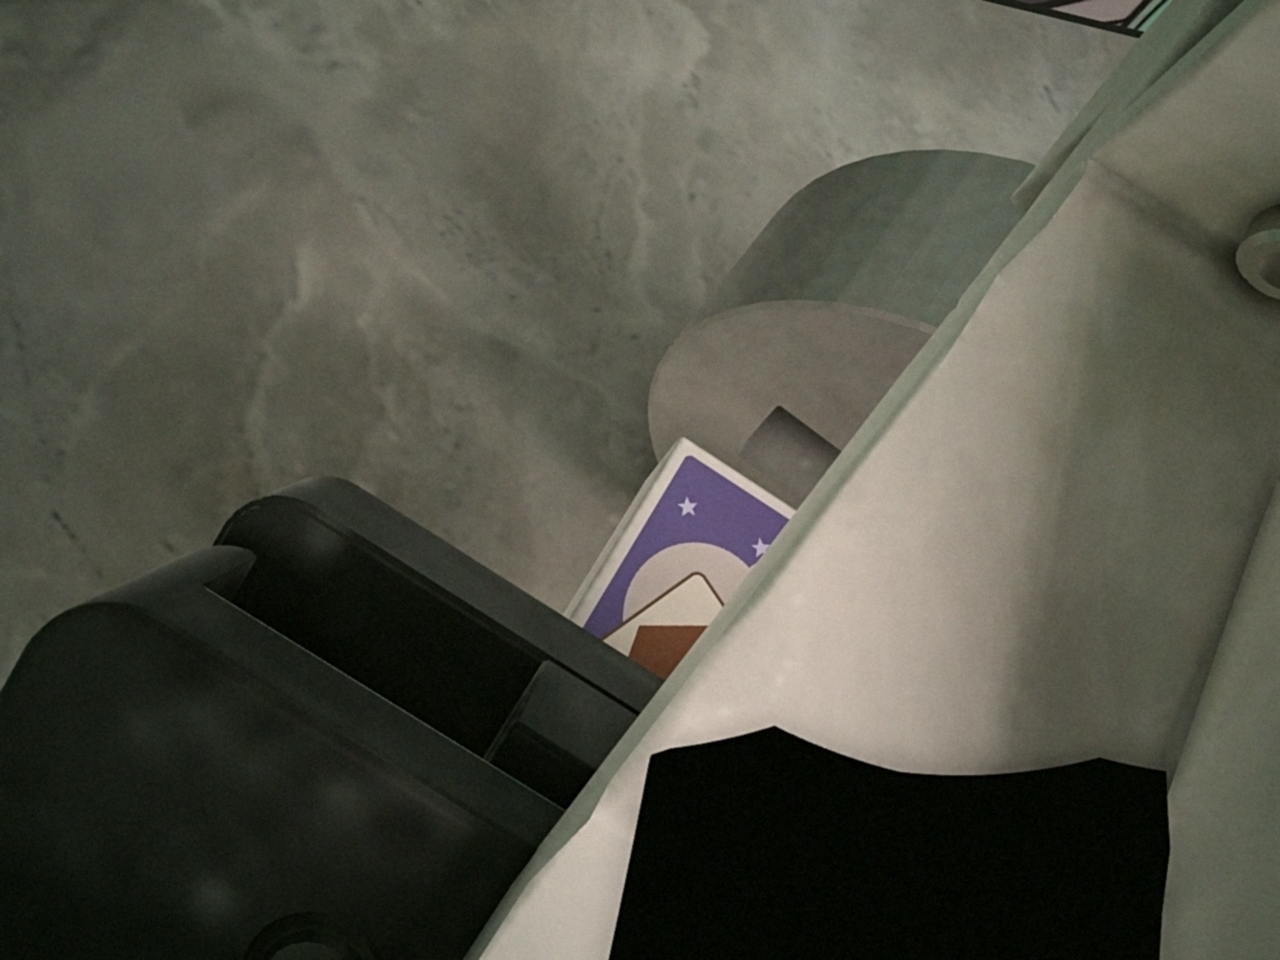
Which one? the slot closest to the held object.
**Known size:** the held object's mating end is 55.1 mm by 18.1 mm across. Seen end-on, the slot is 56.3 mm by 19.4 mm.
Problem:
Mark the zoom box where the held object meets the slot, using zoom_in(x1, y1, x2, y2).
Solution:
zoom_in(510, 100, 1280, 870)
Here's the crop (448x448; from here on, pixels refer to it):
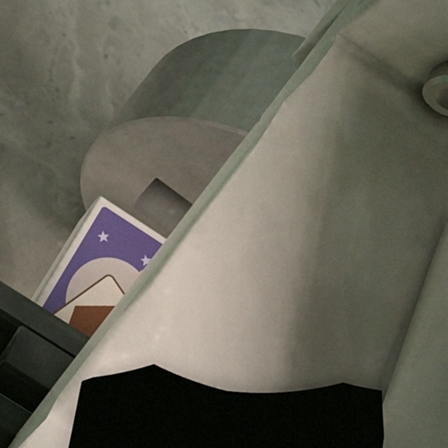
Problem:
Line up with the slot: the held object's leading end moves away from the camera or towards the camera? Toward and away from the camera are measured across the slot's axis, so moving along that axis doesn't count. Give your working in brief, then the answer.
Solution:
Leading end at (176, 263), slot at (220, 250)
Gap along the axis ≈ 17.9 mm
Pushed straight in, it lands at (206, 216)
Its miss has a component of 21.8 px towards the camera
Scale that way ≈ 2.01 px/mm
Offset = 21.8 / 2.01 = 10.8 mm
Final answer: away
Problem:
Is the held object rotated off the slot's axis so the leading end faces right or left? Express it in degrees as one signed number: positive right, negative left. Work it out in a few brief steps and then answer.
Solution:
Leading end at (176, 263)
10 mm back along its center line: (161, 294)
If it were straight, that would be at (159, 292)
The difference has a component of 2.7 px right
At about 3.95 px/mm, that's 2.7 / 3.95 = 0.7 mm
Its rear end leans asin(0.7 / 10) = 4° that way, so its leading end points left
Final answer: -4
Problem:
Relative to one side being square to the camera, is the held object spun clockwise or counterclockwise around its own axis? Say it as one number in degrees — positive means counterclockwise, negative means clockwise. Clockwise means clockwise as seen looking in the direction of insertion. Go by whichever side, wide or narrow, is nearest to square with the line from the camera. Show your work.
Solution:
Across its leading end, its midline runs from (89, 206) to (263, 320)
Square to the camera, that would run from (85, 217) to (273, 312)
So it's rolled about 13° clockwise
Final answer: -13
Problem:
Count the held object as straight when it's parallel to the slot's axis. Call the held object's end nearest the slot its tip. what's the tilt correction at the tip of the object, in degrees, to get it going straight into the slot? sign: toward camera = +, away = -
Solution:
-2°
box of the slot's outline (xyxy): [130, 176, 319, 317]
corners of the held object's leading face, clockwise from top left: (100, 192), (282, 311), (245, 327), (79, 219)
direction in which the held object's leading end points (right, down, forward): [0.47, -0.75, 0.46]
